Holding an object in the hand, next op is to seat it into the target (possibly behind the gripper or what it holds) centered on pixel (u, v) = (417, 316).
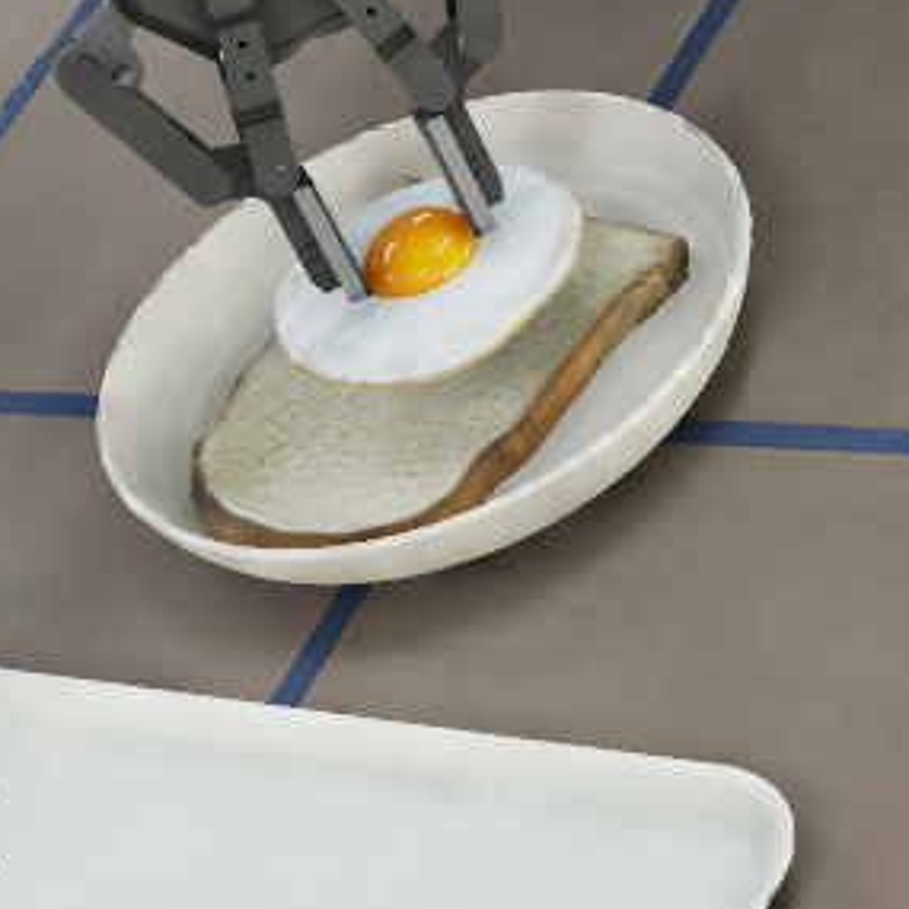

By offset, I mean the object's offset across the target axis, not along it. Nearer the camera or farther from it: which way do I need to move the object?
Farther from it.
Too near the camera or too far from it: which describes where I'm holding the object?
Too near the camera.
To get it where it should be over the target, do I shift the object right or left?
left
